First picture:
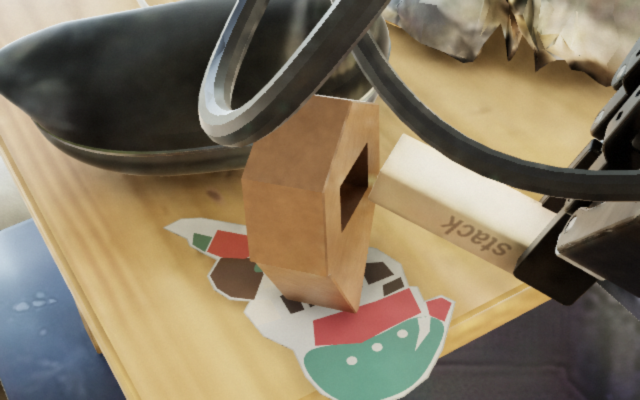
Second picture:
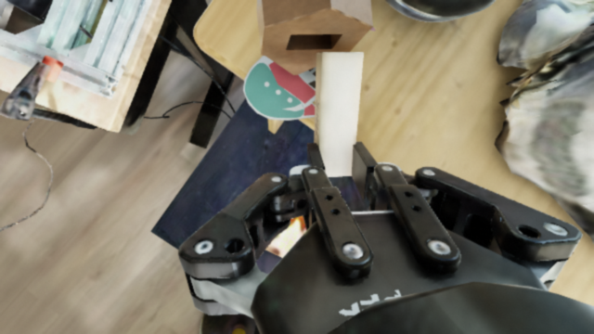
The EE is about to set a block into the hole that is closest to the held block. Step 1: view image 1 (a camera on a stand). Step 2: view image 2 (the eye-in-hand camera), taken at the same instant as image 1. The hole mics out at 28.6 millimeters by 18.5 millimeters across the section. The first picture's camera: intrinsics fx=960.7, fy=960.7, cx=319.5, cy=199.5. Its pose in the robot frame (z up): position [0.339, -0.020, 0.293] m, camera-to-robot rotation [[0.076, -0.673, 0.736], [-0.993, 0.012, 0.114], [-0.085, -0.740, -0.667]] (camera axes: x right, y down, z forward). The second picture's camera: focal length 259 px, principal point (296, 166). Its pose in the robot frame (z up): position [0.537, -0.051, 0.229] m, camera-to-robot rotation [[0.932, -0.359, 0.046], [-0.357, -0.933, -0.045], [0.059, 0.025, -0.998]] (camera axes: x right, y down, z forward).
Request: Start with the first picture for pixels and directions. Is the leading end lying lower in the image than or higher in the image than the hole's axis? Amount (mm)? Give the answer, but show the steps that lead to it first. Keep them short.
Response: Leading end at (385, 165), hole at (354, 186)
Gap along the axis ≈ 6.0 mm
Pushed straight in, it lands at (368, 163)
Its miss has a component of 25.9 px toward the top of the picture
Scale that way ≈ 2.96 px/mm
Offset = 25.9 / 2.96 = 8.8 mm
Answer: 8.8 mm higher

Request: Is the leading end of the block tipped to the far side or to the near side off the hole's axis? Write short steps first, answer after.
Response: If it were straight, the block would be seen about 76° from end-on
It's seen about 87° from end-on
Its back end leans 87 - 76 = 11° to the far side, so its leading end points to the near side
Answer: Near side

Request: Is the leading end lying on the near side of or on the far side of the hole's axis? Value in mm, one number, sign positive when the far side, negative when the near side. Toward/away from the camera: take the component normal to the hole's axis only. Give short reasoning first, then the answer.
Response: The first picture: leading end at (385, 165), hole at (354, 186)
The second picture: leading end at (339, 52), hole at (313, 42)
Let g be the gap along the axis, d the offset away from the first picture's camera, and s the offset downward in the first picture
s ≈ -8.7 mm
In the first picture it looks 9.1 mm out along the axis: 0.96 g + 0.27 d = 9.1
In the second picture it looks 14.4 mm across the axis (right is positive): 0.62 d - 0.79 s = 14.4
Solving: g = 6.1 mm, d = 12.1 mm
Answer: 12.1

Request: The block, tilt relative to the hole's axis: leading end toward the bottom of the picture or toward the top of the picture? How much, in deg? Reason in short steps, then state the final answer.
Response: Leading end at (385, 165)
50 mm back along its center line: (517, 233)
If it were straight, that would be at (532, 189)
The difference has a component of 46.0 px toward the bottom of the picture
At about 3.02 px/mm, that's 46.0 / 3.02 = 15.2 mm
Its back end leans asin(15.2 / 50) = 18° that way, so its leading end points toward the top of the picture
Answer: 18° up

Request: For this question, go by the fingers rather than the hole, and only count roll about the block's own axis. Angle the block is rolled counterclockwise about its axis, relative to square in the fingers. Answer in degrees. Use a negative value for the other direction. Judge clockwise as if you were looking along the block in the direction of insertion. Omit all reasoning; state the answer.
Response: -6

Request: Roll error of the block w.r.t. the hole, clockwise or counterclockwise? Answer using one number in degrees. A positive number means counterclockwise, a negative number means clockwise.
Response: 3
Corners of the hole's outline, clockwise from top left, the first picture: (367, 141), (368, 186), (341, 234), (339, 187)
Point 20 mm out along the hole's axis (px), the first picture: (412, 196)
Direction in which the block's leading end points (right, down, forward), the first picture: [-0.88, -0.46, 0.10]
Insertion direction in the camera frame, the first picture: [-0.94, -0.17, 0.30]
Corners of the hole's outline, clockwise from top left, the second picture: (290, 34), (342, 34), (331, 49), (285, 50)
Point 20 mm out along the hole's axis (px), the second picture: (316, 78)
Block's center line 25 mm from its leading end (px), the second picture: (336, 97)
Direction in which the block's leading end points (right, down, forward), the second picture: [0.00, -0.93, -0.37]
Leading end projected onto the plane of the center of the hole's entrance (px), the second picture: (338, 42)
